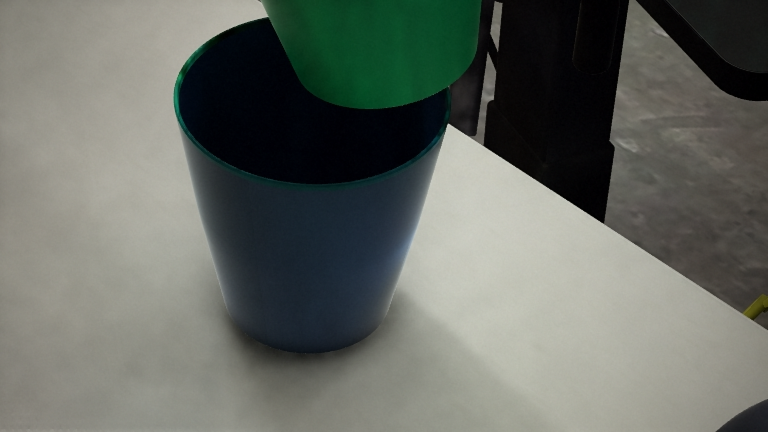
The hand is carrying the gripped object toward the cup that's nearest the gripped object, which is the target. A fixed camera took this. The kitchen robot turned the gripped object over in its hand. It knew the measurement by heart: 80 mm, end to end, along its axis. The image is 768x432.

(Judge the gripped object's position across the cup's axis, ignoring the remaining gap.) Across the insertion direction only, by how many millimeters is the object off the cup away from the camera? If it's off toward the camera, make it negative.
+2.2 mm
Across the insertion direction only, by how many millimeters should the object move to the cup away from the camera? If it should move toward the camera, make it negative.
-2.2 mm
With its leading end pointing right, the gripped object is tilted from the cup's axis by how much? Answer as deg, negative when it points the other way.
+11
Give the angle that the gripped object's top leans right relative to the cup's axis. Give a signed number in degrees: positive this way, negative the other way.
-11
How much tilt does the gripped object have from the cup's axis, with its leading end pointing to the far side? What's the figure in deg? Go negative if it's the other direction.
-1
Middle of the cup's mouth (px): (312, 95)
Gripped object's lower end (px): (386, 52)
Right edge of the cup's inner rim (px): (447, 101)
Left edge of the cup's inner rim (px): (177, 88)
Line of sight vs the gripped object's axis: 54°
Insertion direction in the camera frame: [-0.05, 0.74, 0.67]
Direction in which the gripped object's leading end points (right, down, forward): [0.15, 0.75, 0.64]
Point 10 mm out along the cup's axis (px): (313, 67)
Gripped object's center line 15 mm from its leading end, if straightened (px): (388, 9)
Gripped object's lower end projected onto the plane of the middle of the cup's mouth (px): (383, 93)
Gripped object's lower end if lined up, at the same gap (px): (314, 53)
